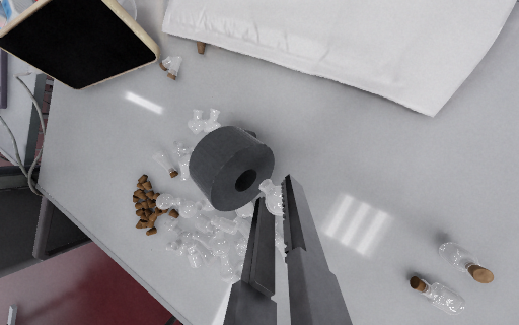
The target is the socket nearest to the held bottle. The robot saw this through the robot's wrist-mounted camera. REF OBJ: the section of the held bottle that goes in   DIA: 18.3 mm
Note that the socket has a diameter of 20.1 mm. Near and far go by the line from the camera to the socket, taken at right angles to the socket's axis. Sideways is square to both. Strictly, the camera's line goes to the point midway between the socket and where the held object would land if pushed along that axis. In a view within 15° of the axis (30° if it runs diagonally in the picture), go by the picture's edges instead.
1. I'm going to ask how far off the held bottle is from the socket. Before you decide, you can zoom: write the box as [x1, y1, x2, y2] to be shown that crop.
[210, 120, 320, 230]
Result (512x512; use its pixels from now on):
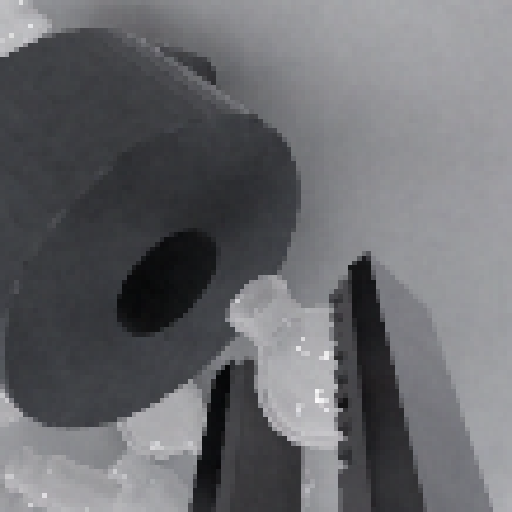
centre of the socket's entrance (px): x=169, y=282
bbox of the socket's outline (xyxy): [117, 229, 218, 335]
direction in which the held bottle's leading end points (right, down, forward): [-0.57, -0.57, 0.59]
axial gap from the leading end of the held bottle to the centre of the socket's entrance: 15.0 mm
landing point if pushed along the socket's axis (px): x=190, y=243
